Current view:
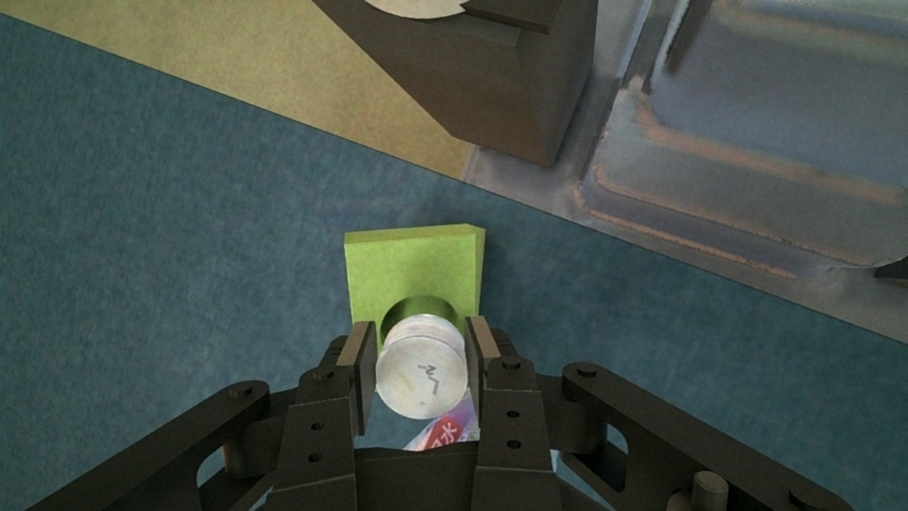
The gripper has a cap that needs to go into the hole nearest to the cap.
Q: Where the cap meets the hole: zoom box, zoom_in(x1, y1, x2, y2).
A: zoom_in(350, 270, 530, 450)
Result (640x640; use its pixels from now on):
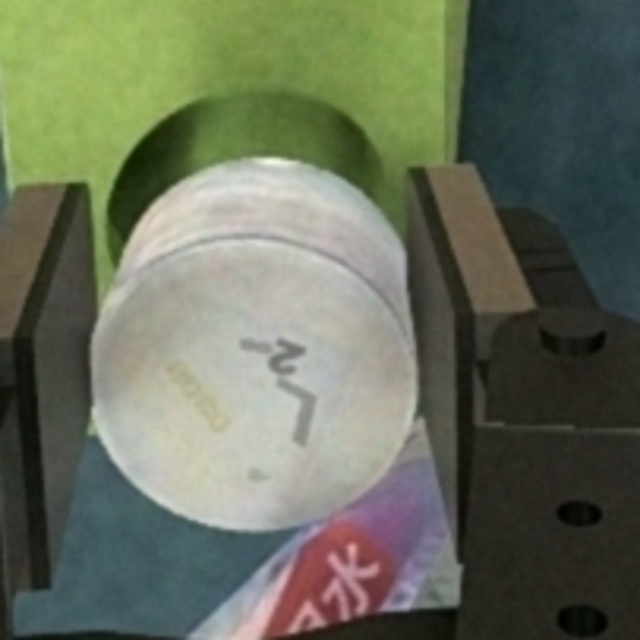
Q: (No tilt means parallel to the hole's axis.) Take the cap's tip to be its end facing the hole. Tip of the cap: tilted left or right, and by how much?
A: Right by 11.1°
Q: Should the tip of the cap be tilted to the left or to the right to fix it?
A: The tip should be tilted to the left.
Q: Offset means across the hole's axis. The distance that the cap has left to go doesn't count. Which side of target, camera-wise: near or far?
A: Far.
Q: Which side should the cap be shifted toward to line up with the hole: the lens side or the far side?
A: the lens side
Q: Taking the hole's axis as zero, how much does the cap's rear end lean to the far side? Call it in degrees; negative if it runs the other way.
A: -8.6
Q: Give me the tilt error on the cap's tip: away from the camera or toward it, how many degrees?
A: Away from the camera, 8.6°
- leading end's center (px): (266, 291)
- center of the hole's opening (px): (250, 217)
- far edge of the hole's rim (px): (283, 333)
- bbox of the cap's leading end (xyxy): [121, 154, 412, 421]
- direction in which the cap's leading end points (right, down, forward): [0.00, -0.24, 0.97]
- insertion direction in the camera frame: [-0.22, -0.33, 0.92]
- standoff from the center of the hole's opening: 13.5 mm
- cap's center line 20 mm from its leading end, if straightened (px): (297, 398)
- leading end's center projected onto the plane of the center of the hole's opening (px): (249, 231)
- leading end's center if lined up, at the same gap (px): (267, 277)
